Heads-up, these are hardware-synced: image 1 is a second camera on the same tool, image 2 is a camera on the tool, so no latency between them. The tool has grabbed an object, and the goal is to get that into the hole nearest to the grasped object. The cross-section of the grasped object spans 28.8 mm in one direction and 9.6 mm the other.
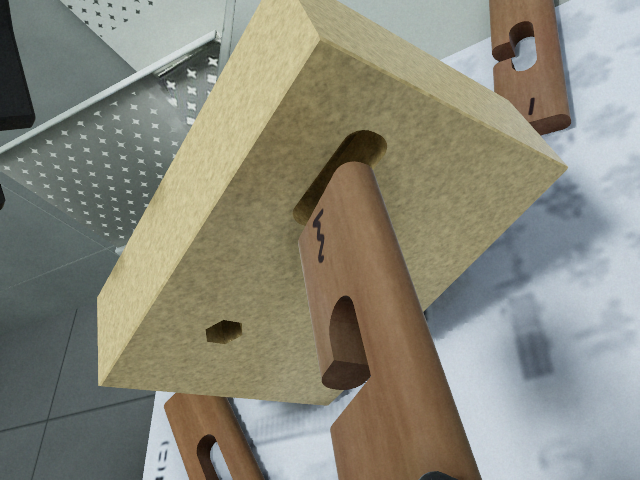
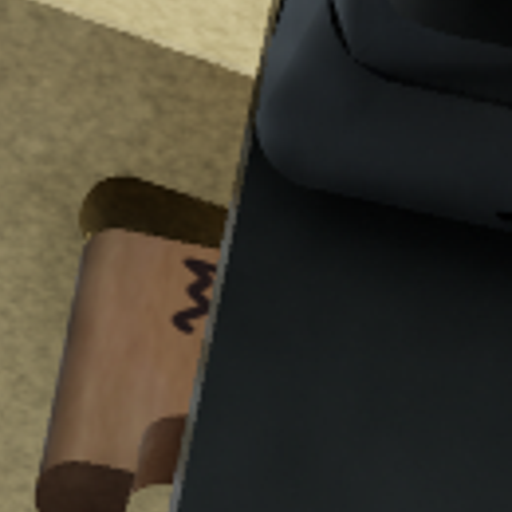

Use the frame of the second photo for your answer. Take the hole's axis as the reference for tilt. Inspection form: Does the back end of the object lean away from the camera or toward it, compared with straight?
The back end leans 8° toward the camera.

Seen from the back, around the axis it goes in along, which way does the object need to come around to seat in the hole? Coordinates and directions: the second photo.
Clockwise

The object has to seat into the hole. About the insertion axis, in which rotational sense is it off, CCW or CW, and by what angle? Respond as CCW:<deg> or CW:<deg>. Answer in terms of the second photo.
CCW:9

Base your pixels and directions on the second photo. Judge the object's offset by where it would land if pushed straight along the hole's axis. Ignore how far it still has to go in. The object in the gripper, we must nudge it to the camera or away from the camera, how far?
Away from the camera, 4.7 mm.

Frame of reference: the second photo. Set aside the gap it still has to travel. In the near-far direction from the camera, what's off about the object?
It's too near the camera.

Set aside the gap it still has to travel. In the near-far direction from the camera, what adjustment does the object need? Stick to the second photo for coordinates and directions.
Move it farther from the camera.
